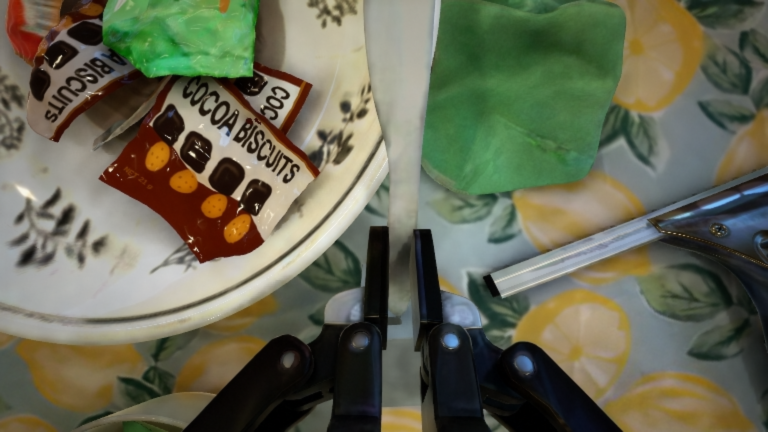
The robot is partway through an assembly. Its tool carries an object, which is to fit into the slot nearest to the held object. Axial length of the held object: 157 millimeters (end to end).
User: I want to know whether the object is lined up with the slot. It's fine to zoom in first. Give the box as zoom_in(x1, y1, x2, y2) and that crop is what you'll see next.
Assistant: zoom_in(350, 230, 460, 340)
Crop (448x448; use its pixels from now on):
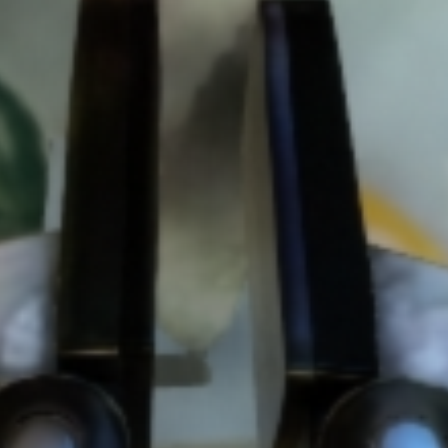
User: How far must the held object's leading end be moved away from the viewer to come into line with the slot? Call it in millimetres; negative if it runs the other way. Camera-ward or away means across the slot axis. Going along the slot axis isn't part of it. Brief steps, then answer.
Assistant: Leading end at [197, 346], slot at [144, 371]
Gap along the axis ≈ 0.3 mm
Pushed straight in, it lands at [197, 348]
Its miss has a component of 17.4 px away from the viewer
Scale that way ≈ 6.77 px/mm
Offset = 17.4 / 6.77 = 2.6 mm
So: -2.6
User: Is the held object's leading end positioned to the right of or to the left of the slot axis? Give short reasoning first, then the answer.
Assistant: Leading end at [197, 346], slot at [144, 371]
Gap along the axis ≈ 0.3 mm
Pushed straight in, it lands at [197, 348]
Its miss has a component of 55.0 px to the right
Scale that way ≈ 8.75 px/mm
Offset = 55.0 / 8.75 = 6.3 mm
So: right
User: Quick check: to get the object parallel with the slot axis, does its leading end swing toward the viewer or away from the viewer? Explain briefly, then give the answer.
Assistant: If it were straight, the object would be seen about 42° from end-on
It's seen about 32° from end-on
Its tail end leans 42 - 32 = 10° toward the viewer, so its leading end points away from the viewer
So: toward
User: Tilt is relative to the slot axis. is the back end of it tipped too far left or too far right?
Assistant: right
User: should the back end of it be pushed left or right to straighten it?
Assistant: left
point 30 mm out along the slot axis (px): [120, 170]
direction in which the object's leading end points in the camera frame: [0.02, 0.74, 0.67]
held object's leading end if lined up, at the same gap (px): [144, 370]
